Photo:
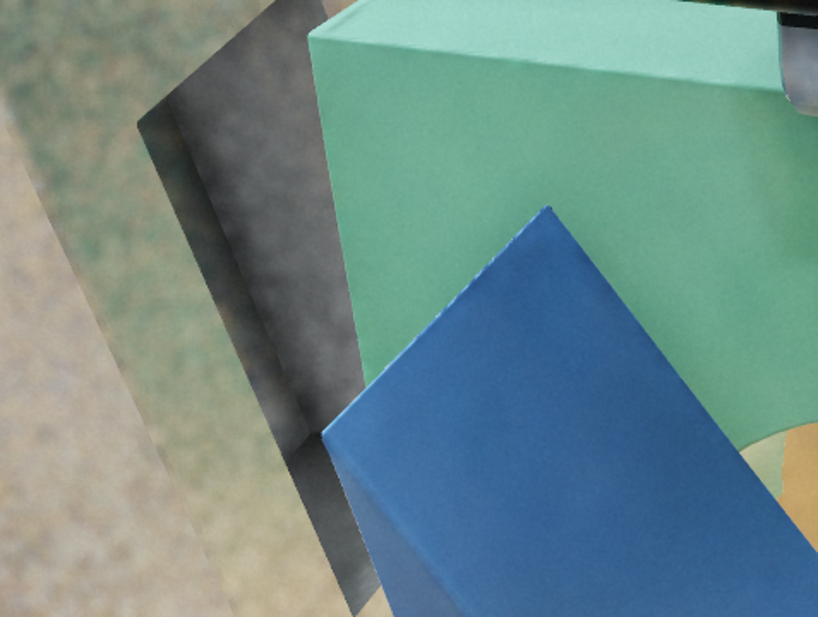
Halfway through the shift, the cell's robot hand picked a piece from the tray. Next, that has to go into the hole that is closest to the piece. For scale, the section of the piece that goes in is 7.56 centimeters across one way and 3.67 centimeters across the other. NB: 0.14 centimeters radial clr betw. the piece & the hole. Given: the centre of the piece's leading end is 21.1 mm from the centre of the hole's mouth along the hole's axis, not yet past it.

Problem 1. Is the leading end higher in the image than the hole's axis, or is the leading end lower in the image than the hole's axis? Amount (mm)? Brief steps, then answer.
Leading end at (433, 253), hole at (331, 299)
Gap along the axis ≈ 21.1 mm
Pushed straight in, it lands at (304, 253)
Its miss has a component of 46.1 px toward the top of the picture
Scale that way ≈ 7.52 px/mm
Offset = 46.1 / 7.52 = 6.1 mm
=> Higher, 6.1 mm
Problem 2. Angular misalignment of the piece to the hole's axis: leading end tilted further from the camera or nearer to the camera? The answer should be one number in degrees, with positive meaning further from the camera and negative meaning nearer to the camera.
-3
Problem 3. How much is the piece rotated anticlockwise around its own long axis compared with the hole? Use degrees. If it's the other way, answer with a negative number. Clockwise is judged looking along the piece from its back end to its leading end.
-7
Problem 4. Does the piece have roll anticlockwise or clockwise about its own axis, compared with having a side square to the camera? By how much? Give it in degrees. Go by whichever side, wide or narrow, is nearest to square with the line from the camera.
Anticlockwise, 32°
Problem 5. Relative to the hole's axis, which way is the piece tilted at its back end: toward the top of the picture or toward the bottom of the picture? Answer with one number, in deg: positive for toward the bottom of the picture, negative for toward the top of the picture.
9
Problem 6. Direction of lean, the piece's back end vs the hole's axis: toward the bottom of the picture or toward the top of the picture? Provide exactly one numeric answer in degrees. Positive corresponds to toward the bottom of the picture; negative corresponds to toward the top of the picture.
9
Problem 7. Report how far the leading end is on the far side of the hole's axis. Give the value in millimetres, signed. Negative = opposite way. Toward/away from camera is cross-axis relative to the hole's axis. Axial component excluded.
-5.8
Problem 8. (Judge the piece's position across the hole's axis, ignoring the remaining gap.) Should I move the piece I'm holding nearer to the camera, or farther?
I should move it farther.
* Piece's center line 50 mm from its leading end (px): (798, 322)
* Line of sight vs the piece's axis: 57°
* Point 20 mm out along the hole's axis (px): (452, 302)
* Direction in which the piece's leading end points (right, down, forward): [-0.78, -0.17, 0.60]
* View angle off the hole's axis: 51°
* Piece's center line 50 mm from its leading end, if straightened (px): (793, 255)
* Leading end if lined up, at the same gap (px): (459, 302)
